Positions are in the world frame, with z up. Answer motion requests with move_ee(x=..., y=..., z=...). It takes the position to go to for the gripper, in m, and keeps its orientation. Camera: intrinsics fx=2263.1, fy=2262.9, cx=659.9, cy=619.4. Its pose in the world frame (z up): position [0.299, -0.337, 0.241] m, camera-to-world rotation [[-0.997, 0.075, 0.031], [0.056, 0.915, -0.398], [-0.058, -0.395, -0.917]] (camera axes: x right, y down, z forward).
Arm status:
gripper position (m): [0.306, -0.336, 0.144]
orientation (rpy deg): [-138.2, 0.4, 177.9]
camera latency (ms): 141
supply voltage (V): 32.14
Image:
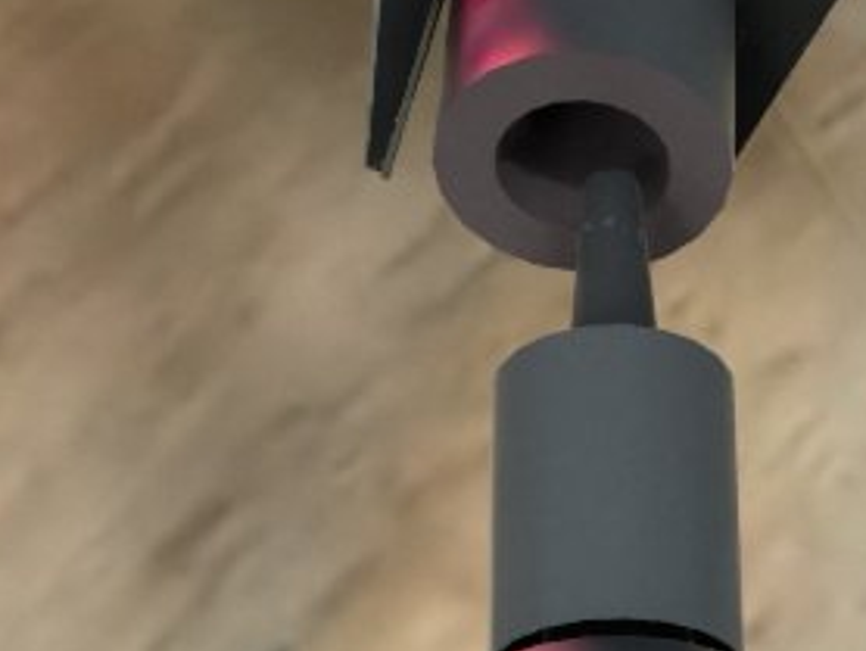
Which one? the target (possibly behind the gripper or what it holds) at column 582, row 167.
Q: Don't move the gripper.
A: move_ee(x=0.306, y=-0.336, z=0.144)
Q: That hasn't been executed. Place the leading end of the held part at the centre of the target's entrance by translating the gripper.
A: move_ee(x=0.307, y=-0.337, z=0.144)
